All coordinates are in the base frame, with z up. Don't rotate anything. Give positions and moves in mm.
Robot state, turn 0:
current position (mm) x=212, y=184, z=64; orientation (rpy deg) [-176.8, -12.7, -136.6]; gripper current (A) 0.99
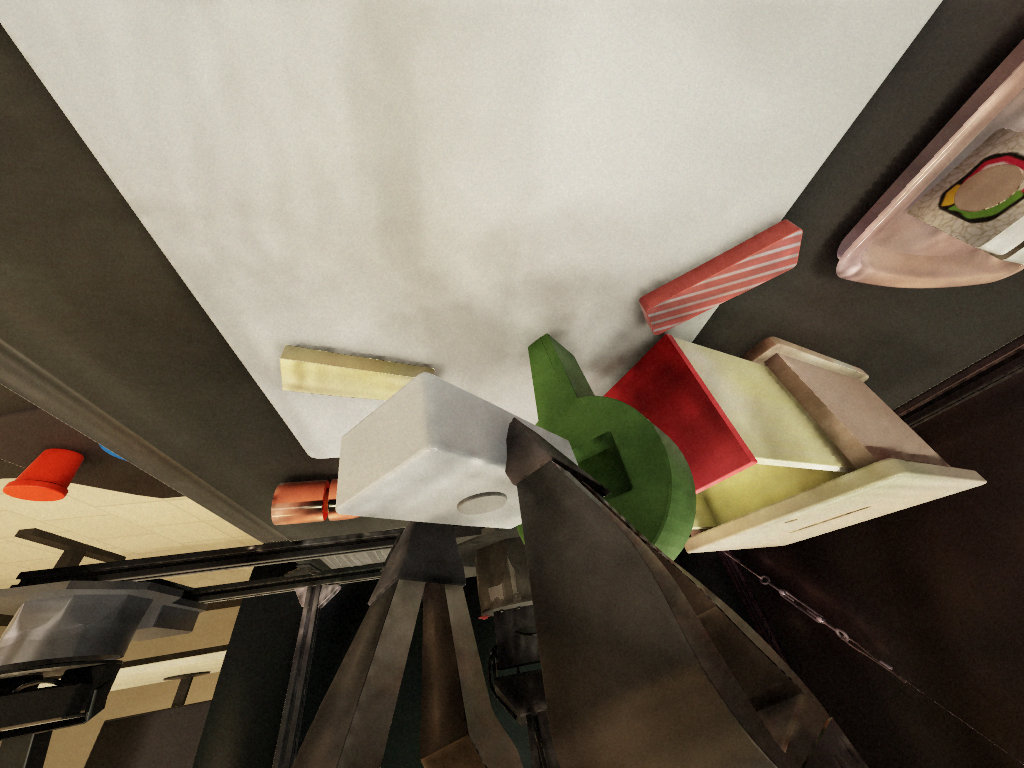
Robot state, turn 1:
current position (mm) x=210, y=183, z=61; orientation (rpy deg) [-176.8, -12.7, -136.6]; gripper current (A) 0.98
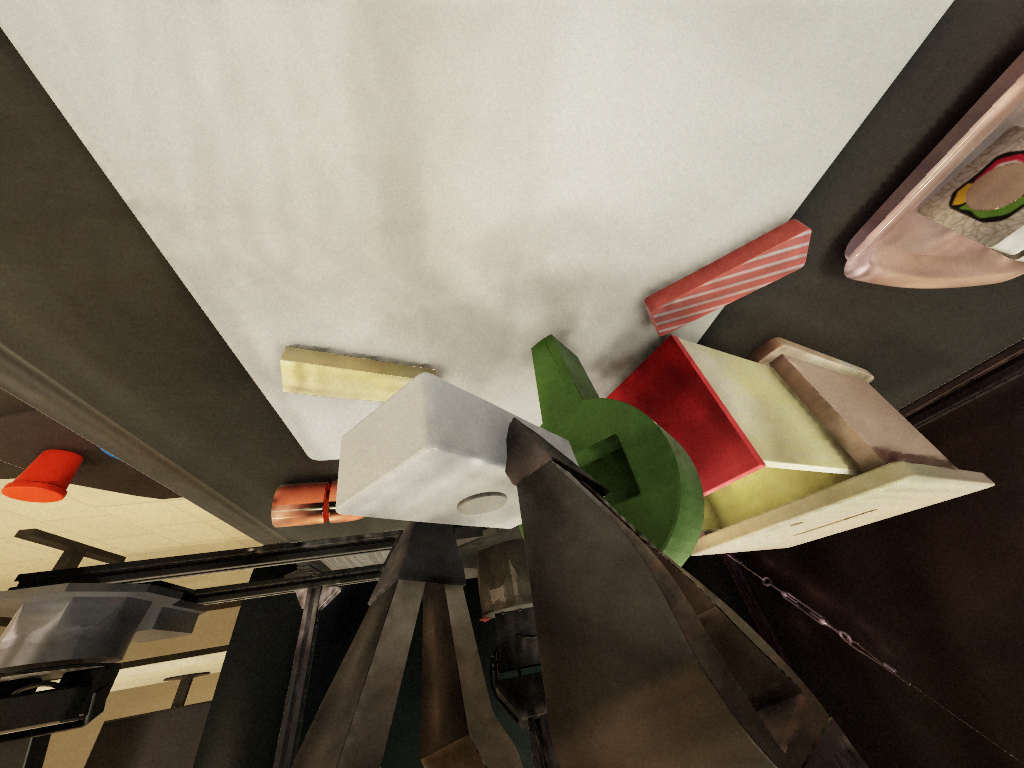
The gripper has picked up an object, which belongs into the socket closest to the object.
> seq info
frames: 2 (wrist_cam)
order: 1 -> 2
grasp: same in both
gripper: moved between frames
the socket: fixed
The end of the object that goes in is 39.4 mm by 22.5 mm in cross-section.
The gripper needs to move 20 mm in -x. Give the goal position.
x=190, y=183, z=61
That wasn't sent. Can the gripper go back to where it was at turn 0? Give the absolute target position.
x=212, y=184, z=64
